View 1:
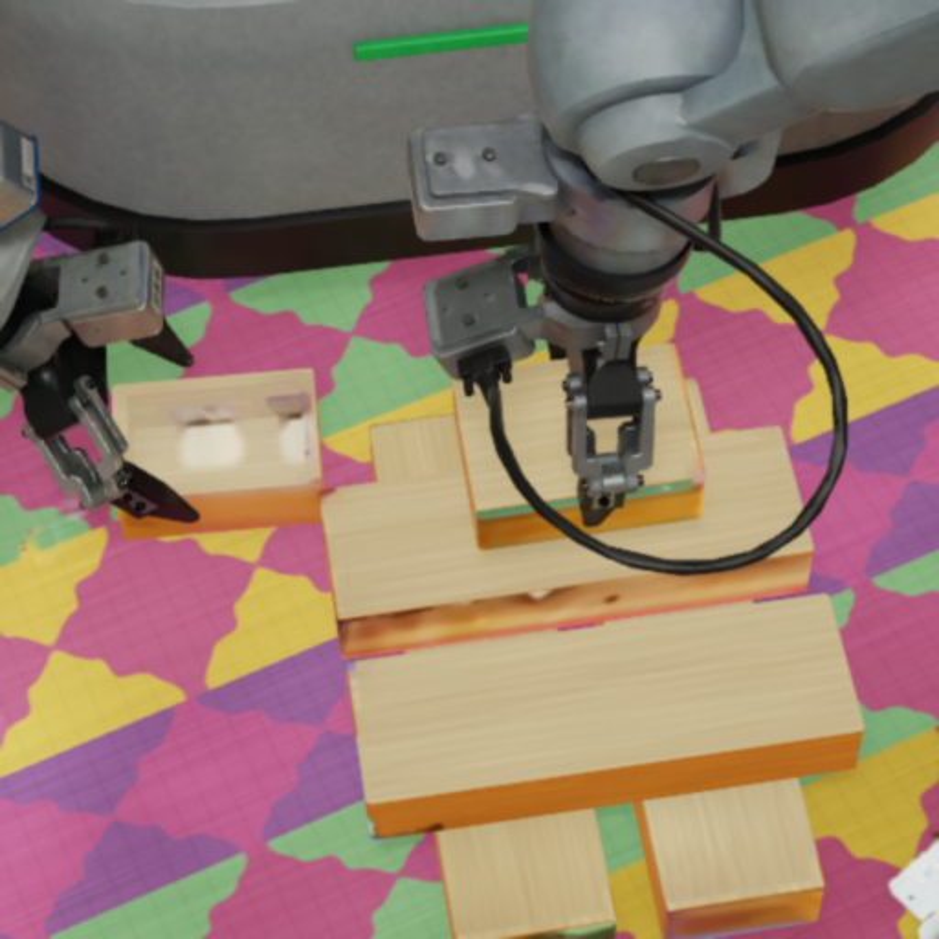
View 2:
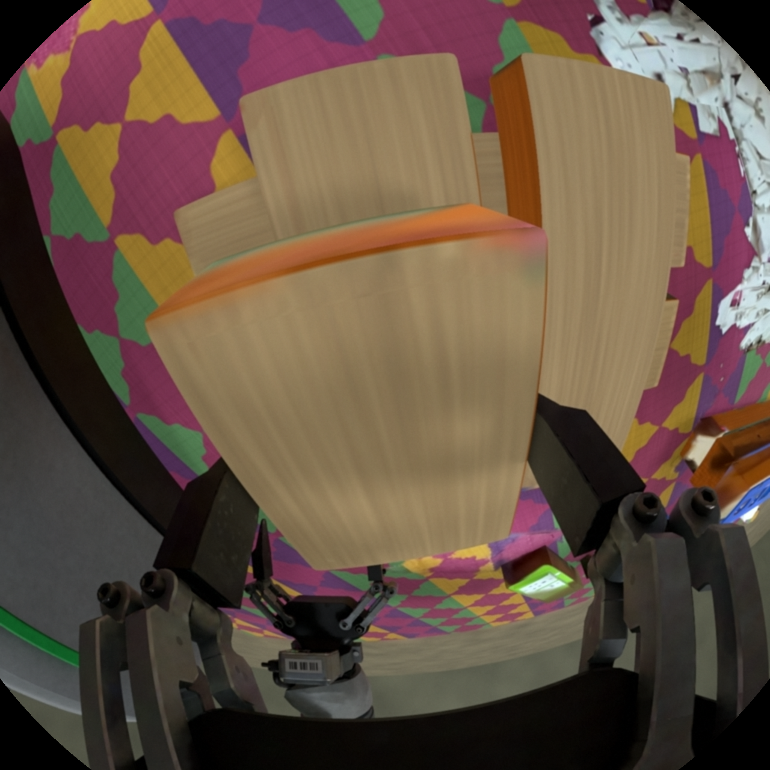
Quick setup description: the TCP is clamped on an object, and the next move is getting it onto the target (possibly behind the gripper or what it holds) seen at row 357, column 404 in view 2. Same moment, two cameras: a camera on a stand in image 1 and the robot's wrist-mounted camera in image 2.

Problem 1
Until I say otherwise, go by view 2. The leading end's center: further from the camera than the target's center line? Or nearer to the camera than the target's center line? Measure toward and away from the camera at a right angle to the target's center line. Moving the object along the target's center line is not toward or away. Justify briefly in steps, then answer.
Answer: View 2: leading end at [376, 386], target at [404, 357]
View 1: leading end at [577, 467], target at [563, 520]
Let g be the gap along the axis, d the offset away from view 2's camera, and s the offset to the right in view 2
s ≈ -11.3 mm
In view 2 it looks 8.4 mm out along the axis: 0.51 g + 0.86 d + 0.07 s = 8.4
In view 1 it looks 6.2 mm across the axis (right is positive): -1.0 d + 0.08 s = 6.2
Solving: g = 30.0 mm, d = -7.1 mm
So: Nearer

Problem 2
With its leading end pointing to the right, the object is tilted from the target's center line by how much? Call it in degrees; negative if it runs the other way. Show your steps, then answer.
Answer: Leading end at [376, 386]
30 mm back along its center line: [383, 451]
If it were straight, that would be at [377, 450]
The difference has a component of 6.1 px to the right
At about 3.65 px/mm, that's 6.1 / 3.65 = 1.7 mm
Its rear end leans asin(1.7 / 30) = 3° that way, so its leading end points to the left
So: -3

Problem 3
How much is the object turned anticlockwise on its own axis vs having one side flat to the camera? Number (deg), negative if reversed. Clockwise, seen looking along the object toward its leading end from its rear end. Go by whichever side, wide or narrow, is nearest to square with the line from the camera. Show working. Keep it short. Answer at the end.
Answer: Across its leading end, its midline runs from [271, 407] to [485, 365]
Square to the camera, that would run from [267, 397] to [485, 375]
So it's rolled about 6° anticlockwise
So: 6
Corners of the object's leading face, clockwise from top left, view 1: [454, 417], [672, 385], [703, 518], [477, 552]
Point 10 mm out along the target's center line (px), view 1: [563, 509]
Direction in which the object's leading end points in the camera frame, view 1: [0.04, 0.51, 0.86]
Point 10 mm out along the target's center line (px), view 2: [405, 370]
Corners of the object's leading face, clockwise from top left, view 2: [209, 262], [476, 201], [483, 465], [318, 495]
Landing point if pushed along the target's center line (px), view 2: [376, 345]
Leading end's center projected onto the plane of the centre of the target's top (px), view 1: [576, 500]

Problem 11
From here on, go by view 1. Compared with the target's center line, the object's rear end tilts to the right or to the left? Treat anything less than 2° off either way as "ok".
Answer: ok

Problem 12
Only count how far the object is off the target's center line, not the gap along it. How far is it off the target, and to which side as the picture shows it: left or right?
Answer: 6.1 mm to the right

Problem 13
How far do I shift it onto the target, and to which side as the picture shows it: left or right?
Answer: 6.1 mm to the left
